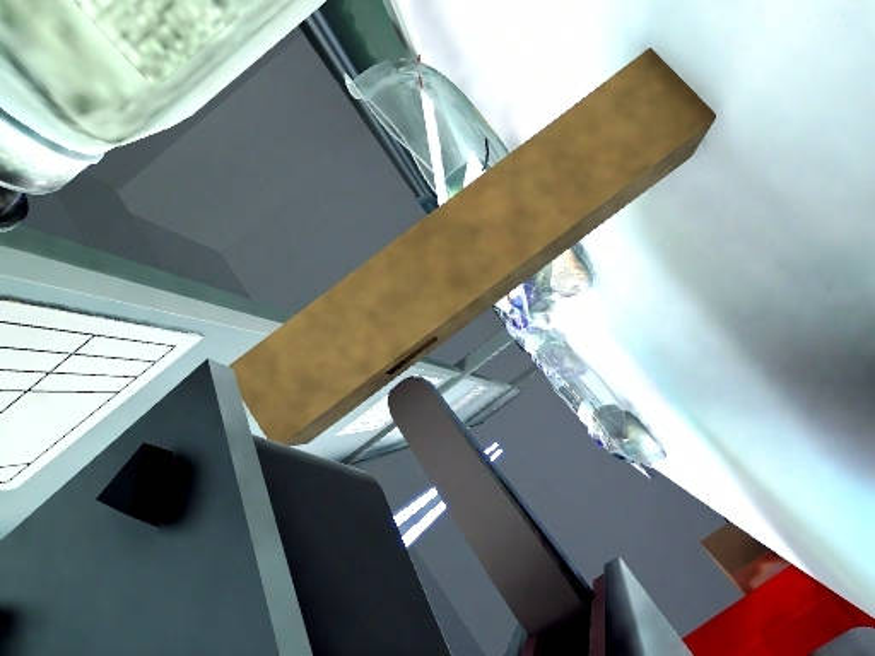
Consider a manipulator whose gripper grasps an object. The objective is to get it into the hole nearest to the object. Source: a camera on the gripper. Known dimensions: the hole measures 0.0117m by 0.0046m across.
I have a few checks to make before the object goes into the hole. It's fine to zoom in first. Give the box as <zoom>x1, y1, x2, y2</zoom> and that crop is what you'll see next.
<zoom>280, 280, 570, 570</zoom>
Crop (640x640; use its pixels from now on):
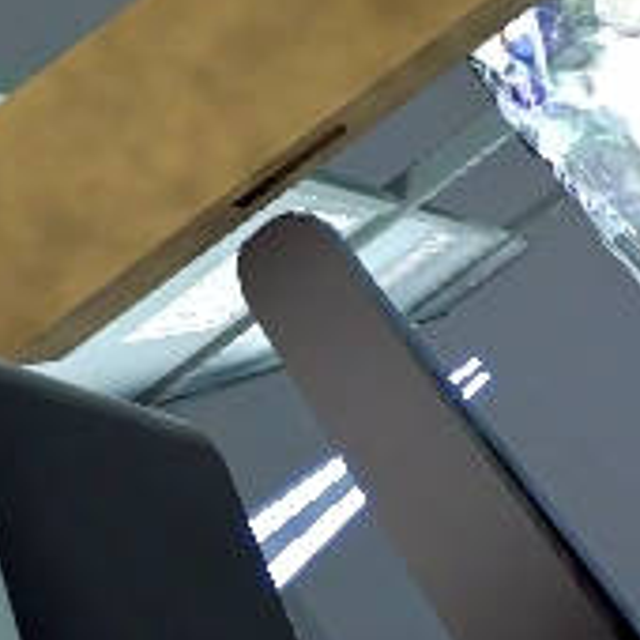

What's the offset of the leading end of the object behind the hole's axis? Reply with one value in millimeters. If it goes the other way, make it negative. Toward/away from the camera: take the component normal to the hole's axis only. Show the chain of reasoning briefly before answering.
Leading end at (264, 227), hole at (291, 167)
Gap along the axis ≈ 2.5 mm
Pushed straight in, it lands at (248, 204)
Its miss has a component of 6.2 px away from the viewer
Scale that way ≈ 2.3 px/mm
Offset = 6.2 / 2.3 = 2.7 mm
Final answer: 2.7

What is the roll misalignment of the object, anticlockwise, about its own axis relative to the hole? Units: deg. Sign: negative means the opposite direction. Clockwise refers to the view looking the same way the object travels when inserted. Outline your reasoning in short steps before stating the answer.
Across its leading end, its midline runs from (235, 253) to (294, 201)
Matched to the hole, that would run from (229, 253) to (300, 201)
So it's rolled about 20° anticlockwise
Final answer: 20

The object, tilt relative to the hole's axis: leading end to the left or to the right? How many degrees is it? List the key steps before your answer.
Leading end at (264, 227)
30 mm back along its center line: (471, 522)
If it were straight, that would be at (471, 522)
The difference has a component of 0.9 px to the left
At about 12.27 px/mm, that's 0.9 / 12.27 = 0.1 mm
Its tail end leans asin(0.1 / 30) = 0° that way
Final answer: 0°

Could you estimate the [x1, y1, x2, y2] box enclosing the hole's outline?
[230, 122, 349, 209]

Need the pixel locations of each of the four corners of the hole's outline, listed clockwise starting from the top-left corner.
(230, 205), (341, 122), (349, 130), (243, 209)

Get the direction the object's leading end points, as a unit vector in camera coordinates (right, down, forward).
[-0.58, -0.78, 0.23]

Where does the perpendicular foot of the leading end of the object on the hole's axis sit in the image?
(307, 190)

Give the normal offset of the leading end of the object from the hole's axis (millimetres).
5.6 mm
